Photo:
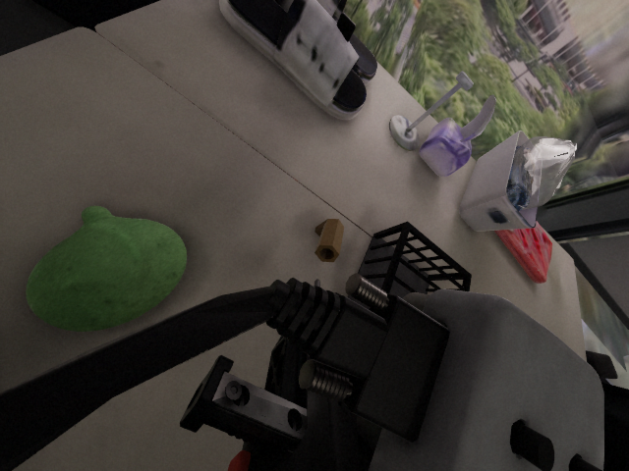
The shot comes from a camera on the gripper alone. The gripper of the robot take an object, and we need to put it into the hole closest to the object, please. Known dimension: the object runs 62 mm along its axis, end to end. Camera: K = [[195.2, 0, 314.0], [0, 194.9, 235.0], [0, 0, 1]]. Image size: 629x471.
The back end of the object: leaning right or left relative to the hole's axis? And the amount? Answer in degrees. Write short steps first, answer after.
Leading end at [317, 280]
10 mm back along its center line: [317, 287]
If it were straight, that would be at [315, 288]
The difference has a component of 1.2 px right
At about 1.11 px/mm, that's 1.2 / 1.11 = 1.1 mm
Its back end leans asin(1.1 / 10) = 6° that way, so its leading end points left
Answer: right, 6°

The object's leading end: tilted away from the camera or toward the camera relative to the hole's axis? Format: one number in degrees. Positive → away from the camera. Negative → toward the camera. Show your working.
Leading end at [317, 280]
10 mm back along its center line: [317, 287]
If it were straight, that would be at [315, 288]
The difference has a component of 1.5 px toward the camera
At about 0.69 px/mm, that's 1.5 / 0.69 = 2.2 mm
Its back end leans asin(2.2 / 10) = 13° that way, so its leading end points away from the camera
Answer: 13

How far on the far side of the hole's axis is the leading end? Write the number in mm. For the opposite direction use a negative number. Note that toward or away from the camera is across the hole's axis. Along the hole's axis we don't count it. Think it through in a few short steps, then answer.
Leading end at [317, 280], hole at [326, 254]
Gap along the axis ≈ 34.9 mm
Pushed straight in, it lands at [324, 256]
Its miss has a component of 2.7 px away from the camera
Scale that way ≈ 0.68 px/mm
Offset = 2.7 / 0.68 = 4.0 mm
Answer: 4.0

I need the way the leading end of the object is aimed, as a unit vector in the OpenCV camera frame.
[0.07, -0.42, 0.90]

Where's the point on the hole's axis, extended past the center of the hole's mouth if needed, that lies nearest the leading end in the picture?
[320, 278]
